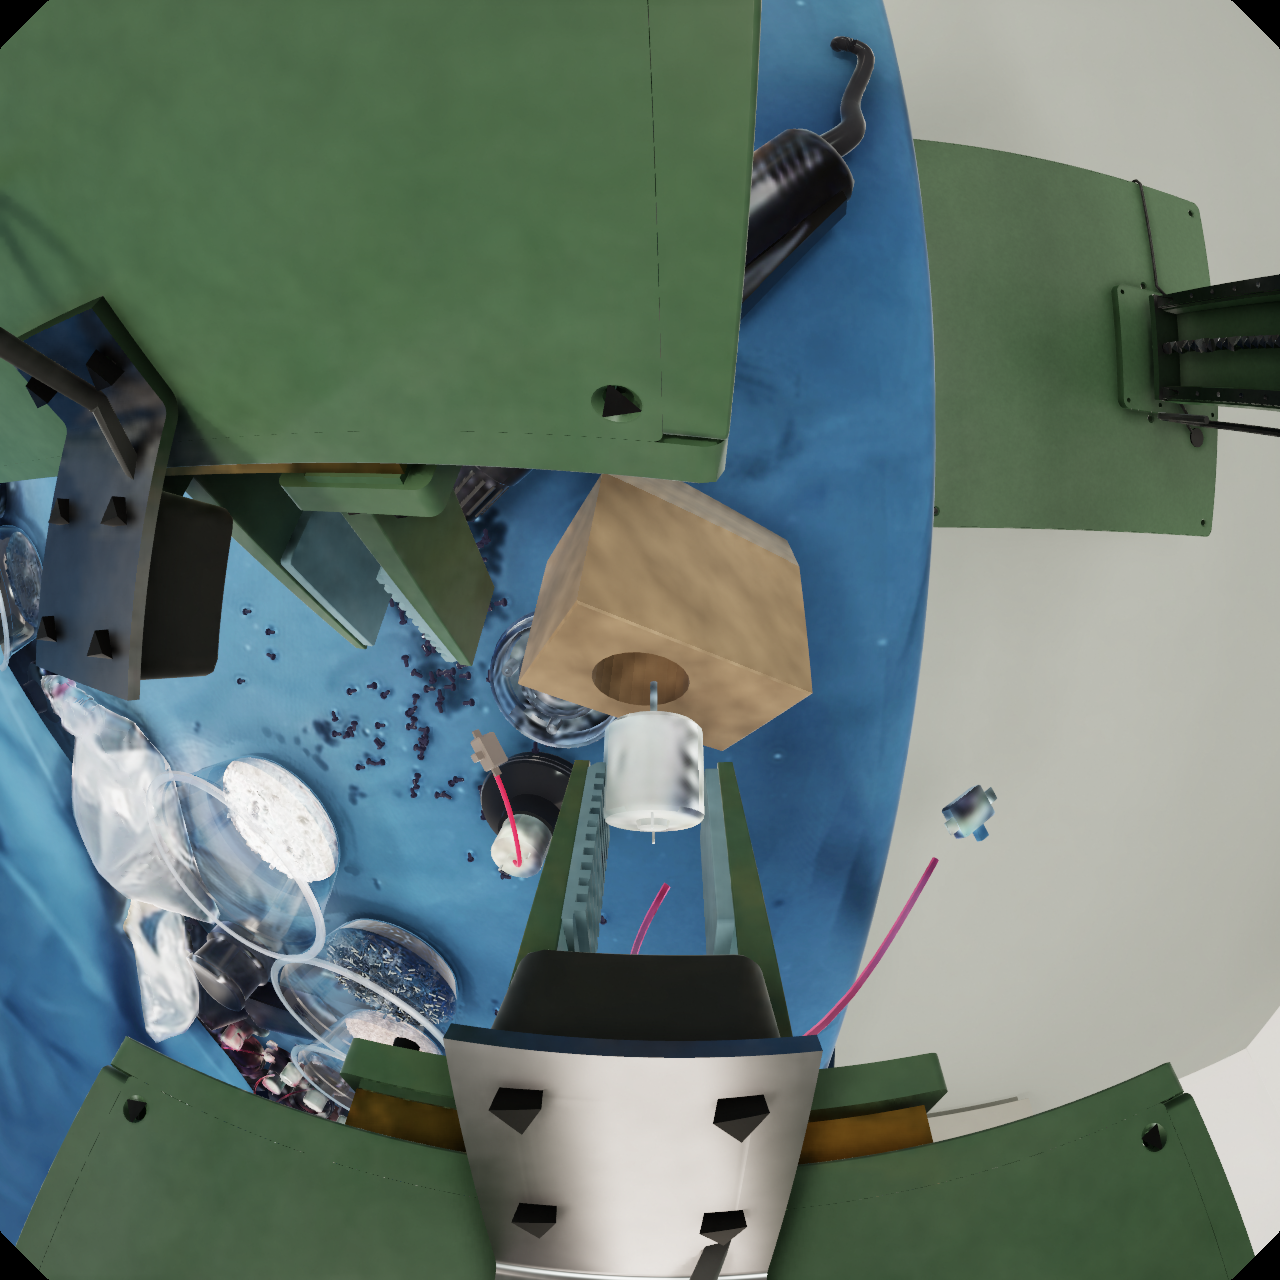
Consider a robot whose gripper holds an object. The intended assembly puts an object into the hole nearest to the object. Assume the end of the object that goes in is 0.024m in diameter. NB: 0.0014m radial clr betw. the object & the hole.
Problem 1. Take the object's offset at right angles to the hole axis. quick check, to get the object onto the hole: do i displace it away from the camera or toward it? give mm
away from the camera, 8.2 mm
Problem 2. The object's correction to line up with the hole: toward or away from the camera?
Away
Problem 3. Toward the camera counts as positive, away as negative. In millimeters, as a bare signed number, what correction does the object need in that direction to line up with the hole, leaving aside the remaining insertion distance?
-8.2
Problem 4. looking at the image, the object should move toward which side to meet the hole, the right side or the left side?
the left side
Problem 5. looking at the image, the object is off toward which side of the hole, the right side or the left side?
the right side
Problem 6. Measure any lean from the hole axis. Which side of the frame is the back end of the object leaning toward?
Right
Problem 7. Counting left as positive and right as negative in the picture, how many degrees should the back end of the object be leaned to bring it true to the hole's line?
4°
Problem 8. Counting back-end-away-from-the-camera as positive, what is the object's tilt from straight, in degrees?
6 degrees
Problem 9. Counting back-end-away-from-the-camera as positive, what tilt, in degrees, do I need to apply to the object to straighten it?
-6 degrees
